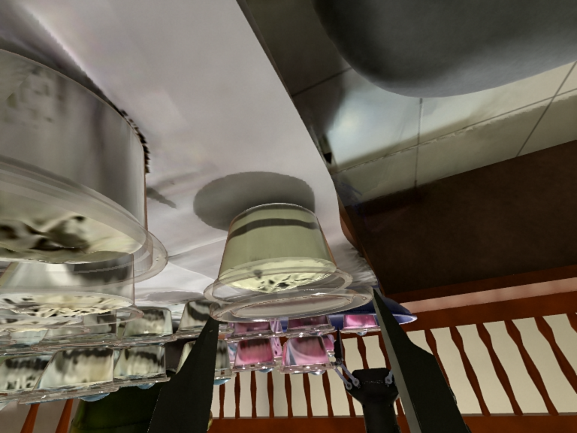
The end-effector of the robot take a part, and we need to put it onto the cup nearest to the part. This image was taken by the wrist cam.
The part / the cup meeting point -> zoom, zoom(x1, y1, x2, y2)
zoom(80, 73, 440, 433)
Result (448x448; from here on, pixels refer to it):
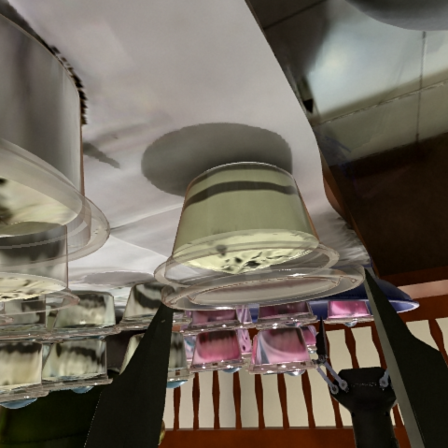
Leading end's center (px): (264, 285)
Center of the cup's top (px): (248, 272)
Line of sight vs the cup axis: 79°
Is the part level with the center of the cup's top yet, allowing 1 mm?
No
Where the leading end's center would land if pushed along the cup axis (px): (262, 268)
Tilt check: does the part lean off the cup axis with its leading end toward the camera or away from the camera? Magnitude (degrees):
Away, 1°
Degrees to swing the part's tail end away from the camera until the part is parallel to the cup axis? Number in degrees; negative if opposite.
1
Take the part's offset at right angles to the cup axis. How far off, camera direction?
5.8 mm too close to the camera.
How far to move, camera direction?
5.8 mm away from the camera.
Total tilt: 1°
